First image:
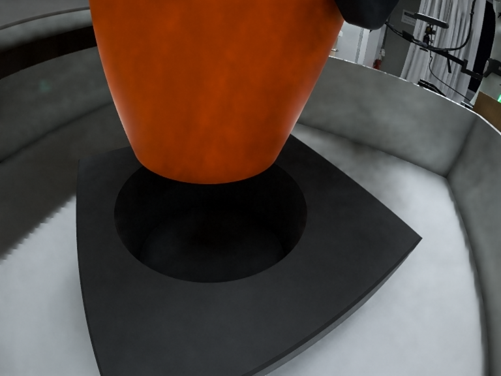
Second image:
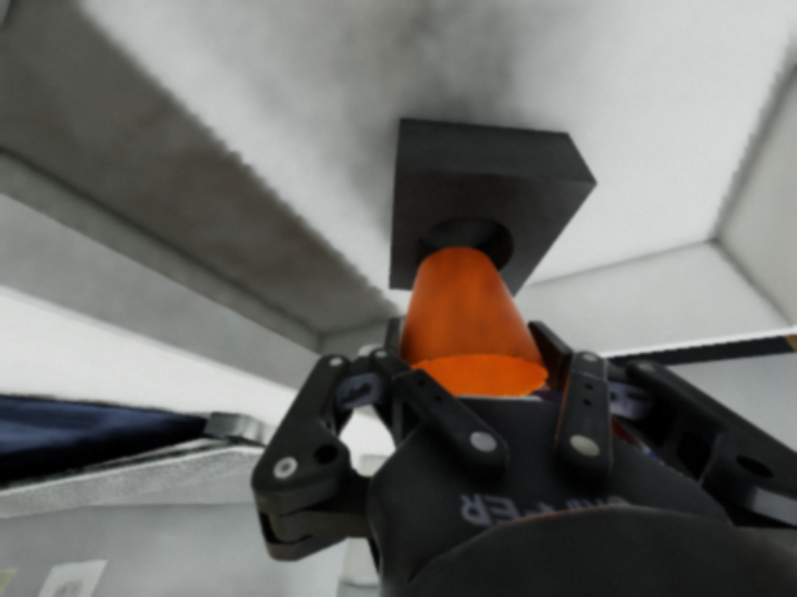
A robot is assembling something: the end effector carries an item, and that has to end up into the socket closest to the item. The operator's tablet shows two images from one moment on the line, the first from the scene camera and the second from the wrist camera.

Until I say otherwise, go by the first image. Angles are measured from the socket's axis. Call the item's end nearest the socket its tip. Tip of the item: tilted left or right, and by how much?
Left by 2°
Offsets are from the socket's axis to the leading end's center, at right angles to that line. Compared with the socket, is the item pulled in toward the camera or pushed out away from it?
Pushed out
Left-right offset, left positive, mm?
1.3 mm
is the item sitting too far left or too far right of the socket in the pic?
too far left
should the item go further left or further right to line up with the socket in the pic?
further right
